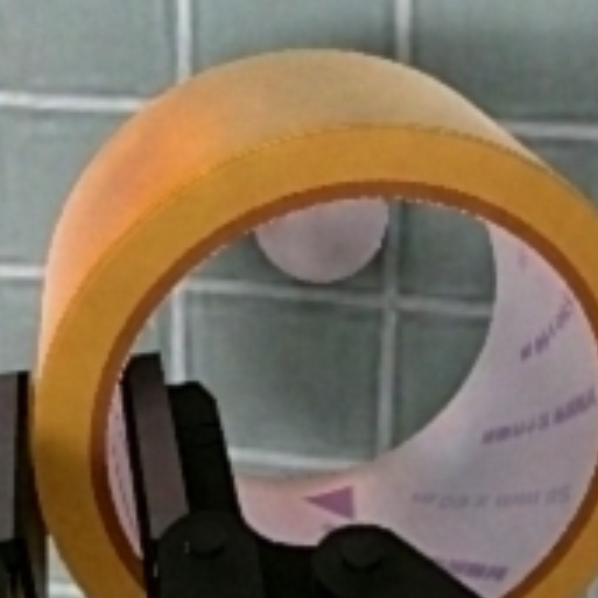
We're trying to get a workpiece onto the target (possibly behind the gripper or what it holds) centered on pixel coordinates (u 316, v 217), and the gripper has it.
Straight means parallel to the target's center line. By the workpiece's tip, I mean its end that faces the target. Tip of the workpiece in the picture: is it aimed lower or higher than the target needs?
higher
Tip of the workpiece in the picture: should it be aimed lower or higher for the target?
lower
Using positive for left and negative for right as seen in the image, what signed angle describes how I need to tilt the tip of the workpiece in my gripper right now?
-19°
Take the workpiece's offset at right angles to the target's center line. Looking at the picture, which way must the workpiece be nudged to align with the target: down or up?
Up
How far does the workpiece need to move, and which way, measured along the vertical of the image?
9.6 mm toward the top
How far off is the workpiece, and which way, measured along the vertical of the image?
9.6 mm toward the bottom
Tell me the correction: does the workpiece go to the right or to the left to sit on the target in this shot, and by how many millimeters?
To the left, 3.3 millimeters
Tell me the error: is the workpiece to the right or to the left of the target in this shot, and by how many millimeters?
To the right, 3.3 millimeters
